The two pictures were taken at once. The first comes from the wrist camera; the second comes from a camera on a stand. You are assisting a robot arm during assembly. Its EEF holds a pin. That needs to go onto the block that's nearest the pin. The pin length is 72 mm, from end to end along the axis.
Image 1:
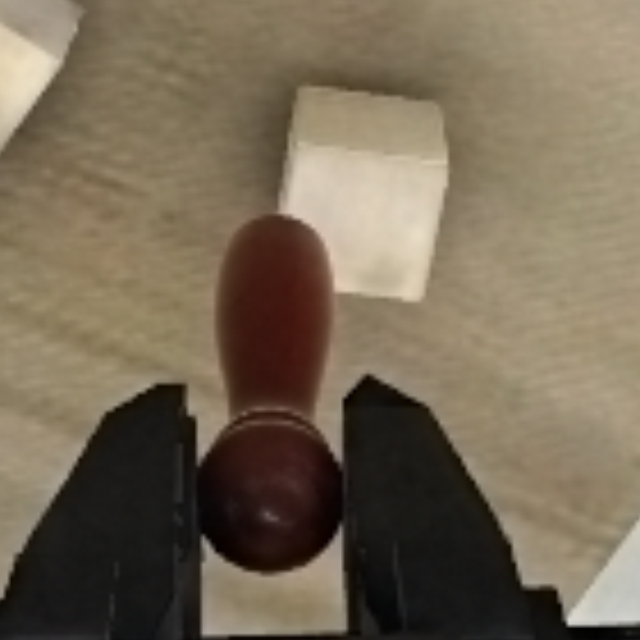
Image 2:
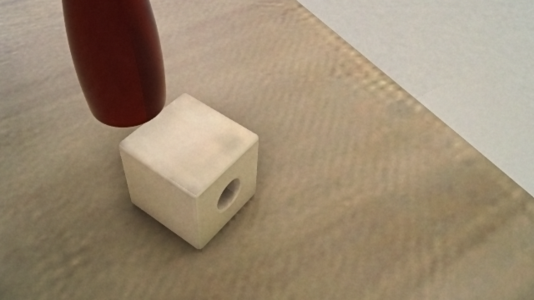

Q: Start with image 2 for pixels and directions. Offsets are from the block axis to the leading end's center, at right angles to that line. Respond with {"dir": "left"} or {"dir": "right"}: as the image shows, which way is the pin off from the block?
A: {"dir": "left"}

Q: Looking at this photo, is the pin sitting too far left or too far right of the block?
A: It's sitting too far left.

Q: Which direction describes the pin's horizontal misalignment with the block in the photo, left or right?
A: Left

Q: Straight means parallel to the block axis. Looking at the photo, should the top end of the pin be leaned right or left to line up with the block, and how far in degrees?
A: Right, 3°

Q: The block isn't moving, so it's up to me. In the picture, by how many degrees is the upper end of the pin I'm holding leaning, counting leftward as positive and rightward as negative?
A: 3°

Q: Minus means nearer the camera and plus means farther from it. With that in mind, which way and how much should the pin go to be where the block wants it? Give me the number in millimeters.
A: +8.1 mm

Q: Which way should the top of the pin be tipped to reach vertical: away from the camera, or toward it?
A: toward
